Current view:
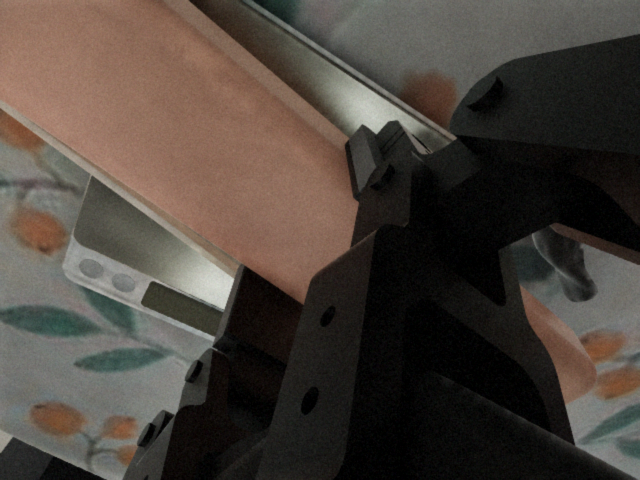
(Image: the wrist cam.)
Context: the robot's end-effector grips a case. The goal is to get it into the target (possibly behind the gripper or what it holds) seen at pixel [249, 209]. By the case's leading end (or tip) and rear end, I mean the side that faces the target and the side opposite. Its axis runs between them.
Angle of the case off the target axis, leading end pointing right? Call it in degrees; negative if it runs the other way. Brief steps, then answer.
Leading end at [330, 218]
20 mm back along its center line: [328, 251]
If it were straight, that would be at [330, 252]
The difference has a component of 2.4 px left
At about 3.76 px/mm, that's 2.4 / 3.76 = 0.6 mm
Its rear end leans asin(0.6 / 20) = 2° that way, so its leading end points right
Final answer: 2
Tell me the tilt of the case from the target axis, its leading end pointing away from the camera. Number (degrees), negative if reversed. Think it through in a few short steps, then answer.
If it were straight, the case would be seen about 27° from end-on
It's seen about 26° from end-on
Its rear end leans 27 - 26 = 1° towards the camera, so its leading end points away from the camera
Final answer: 1
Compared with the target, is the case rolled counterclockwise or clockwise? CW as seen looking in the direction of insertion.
Counterclockwise
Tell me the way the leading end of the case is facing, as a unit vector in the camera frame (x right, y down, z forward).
[0.06, -0.49, 0.87]
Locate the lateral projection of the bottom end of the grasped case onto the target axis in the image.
[247, 215]
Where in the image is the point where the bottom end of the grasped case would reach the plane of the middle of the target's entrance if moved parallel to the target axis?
[330, 211]
